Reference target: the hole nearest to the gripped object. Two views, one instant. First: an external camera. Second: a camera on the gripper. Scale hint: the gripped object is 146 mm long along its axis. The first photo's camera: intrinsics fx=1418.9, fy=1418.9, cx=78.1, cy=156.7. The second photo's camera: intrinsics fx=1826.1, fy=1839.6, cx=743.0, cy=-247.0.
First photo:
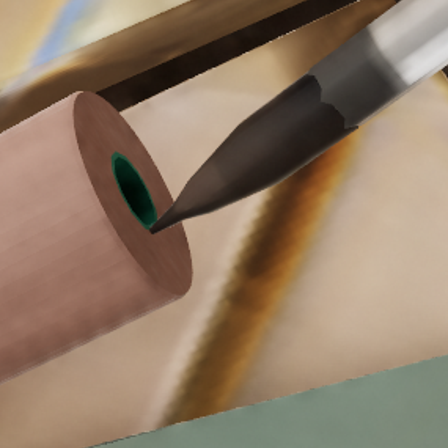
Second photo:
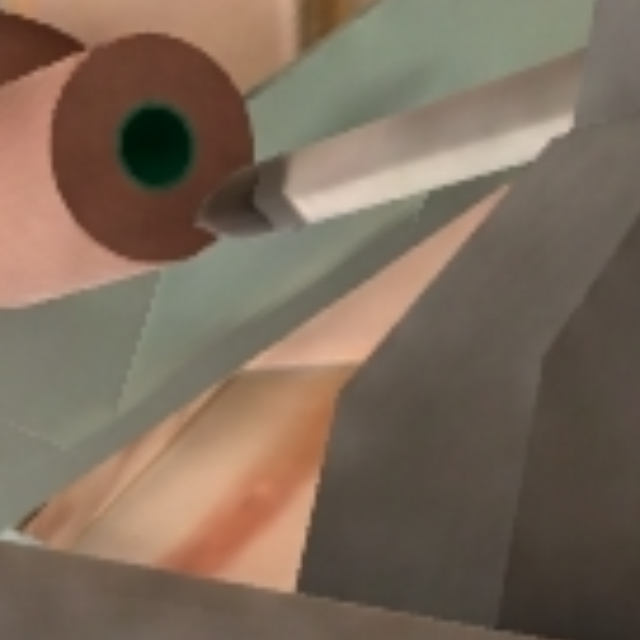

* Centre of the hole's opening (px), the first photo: [134, 191]
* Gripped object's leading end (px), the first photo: [151, 231]
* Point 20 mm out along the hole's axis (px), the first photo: [289, 112]
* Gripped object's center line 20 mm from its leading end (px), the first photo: [297, 125]
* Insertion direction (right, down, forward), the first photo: [-0.84, 0.44, 0.32]
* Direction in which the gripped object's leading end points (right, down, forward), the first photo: [-0.74, 0.57, 0.37]
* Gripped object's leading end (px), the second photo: [193, 221]
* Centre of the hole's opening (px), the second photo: [156, 146]
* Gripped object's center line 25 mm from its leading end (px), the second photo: [289, 191]
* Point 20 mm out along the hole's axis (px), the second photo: [256, 110]
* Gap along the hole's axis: 2 mm
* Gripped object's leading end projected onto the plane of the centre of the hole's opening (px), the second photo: [183, 224]
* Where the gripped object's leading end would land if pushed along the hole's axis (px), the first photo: [135, 239]
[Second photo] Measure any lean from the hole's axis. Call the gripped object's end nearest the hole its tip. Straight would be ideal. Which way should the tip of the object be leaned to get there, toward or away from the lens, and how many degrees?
Toward the lens, 10°
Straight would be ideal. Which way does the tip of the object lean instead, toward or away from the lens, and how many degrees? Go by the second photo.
Away from the lens, 10°
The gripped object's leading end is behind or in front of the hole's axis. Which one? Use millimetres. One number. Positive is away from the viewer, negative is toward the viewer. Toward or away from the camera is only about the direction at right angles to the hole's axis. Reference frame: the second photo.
1
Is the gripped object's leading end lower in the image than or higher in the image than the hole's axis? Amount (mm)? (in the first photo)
5 mm lower
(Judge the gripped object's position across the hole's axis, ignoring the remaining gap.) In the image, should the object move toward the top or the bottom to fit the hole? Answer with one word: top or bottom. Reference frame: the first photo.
top
